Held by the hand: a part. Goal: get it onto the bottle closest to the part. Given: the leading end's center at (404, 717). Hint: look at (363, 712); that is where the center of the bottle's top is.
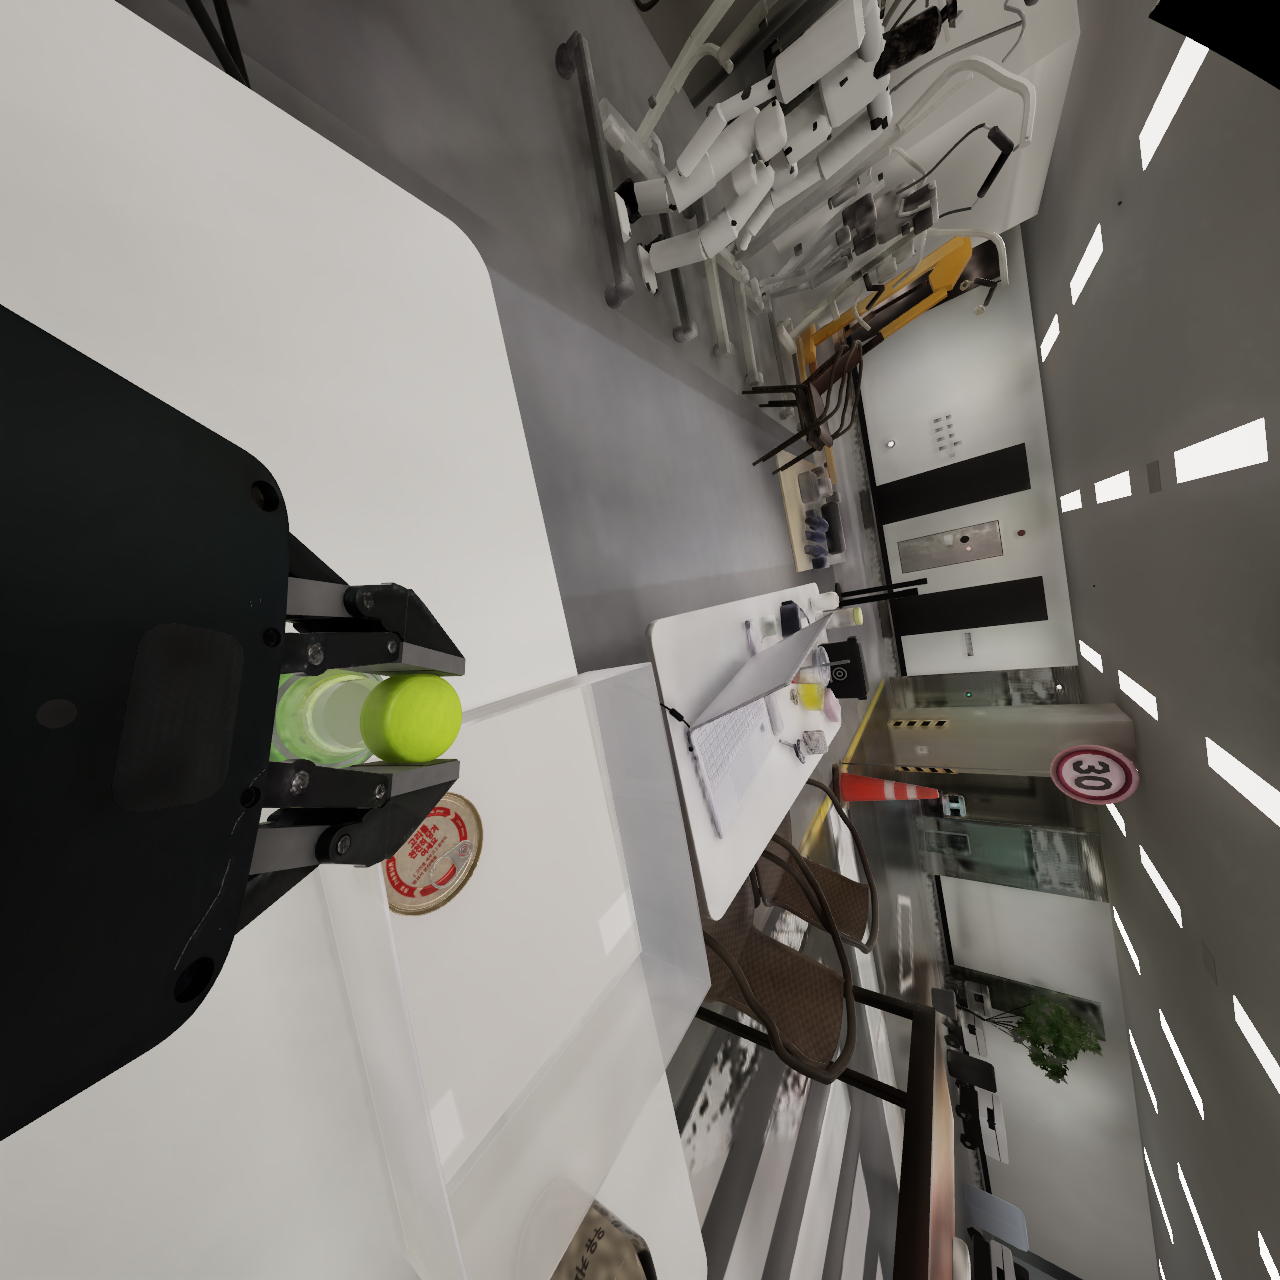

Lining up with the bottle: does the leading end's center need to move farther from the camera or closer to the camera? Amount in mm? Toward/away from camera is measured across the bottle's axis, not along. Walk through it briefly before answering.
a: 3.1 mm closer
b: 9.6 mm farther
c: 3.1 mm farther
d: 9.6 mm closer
Leading end at (404, 717), bottle at (363, 712)
Gap along the axis ≈ 24.7 mm
Pushed straight on, it lands at (372, 719)
Its miss has a component of 9.0 px farther from the camera
Scale that way ≈ 2.92 px/mm
Offset = 9.0 / 2.92 = 3.1 mm
Final answer: a

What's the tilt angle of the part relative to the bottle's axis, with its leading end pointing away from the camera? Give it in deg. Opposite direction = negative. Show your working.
If it were straight, the part would be seen about 25° from end-on
It's seen about 35° from end-on
Its rear end leans 35 - 25 = 10° farther from the camera, so its leading end points closer to the camera
Final answer: -10

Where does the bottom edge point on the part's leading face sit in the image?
(402, 762)

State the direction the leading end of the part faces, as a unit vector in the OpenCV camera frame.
[-0.89, 0.09, 0.45]

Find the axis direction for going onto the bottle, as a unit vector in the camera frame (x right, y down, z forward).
[-0.80, 0.12, 0.58]

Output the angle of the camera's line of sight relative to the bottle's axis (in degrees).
21 degrees
